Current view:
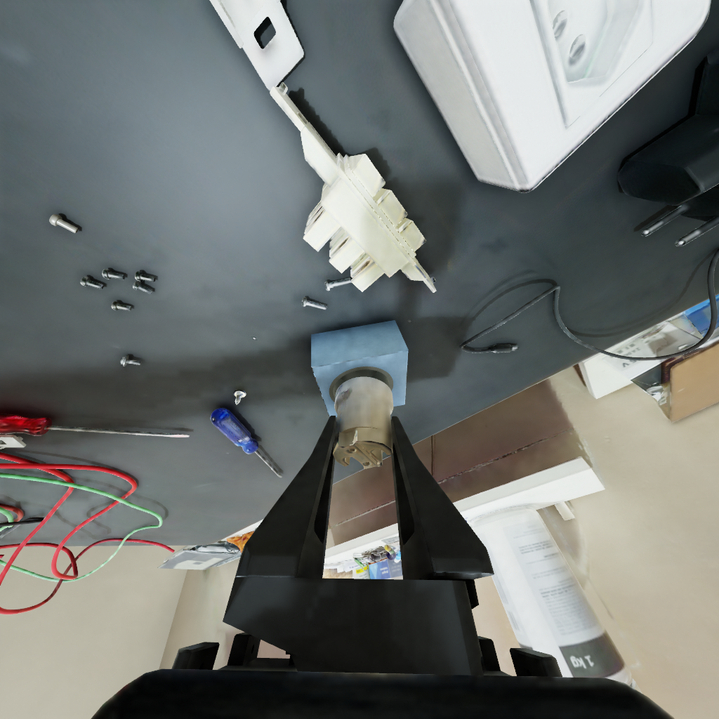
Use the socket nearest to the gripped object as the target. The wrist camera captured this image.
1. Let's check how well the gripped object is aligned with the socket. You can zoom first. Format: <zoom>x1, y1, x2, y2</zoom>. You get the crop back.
<zoom>290, 340, 450, 500</zoom>
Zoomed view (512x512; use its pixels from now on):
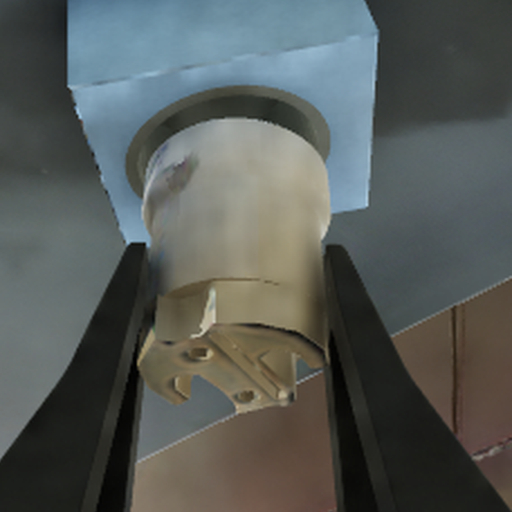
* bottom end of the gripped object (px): [236, 181]
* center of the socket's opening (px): [229, 159]
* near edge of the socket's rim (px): [216, 97]
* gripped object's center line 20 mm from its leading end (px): [236, 256]
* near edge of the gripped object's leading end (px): [224, 115]
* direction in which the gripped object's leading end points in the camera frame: [0.02, -0.65, 0.76]
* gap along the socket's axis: 7 mm
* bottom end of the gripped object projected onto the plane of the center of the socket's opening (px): [231, 158]
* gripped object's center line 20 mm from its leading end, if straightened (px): [252, 259]
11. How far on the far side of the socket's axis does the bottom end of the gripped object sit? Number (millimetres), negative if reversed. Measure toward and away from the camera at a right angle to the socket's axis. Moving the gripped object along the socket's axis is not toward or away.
0
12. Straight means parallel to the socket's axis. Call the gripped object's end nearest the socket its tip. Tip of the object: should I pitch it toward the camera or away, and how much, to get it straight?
Toward, 4.6°
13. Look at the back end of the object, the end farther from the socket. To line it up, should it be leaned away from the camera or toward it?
Away
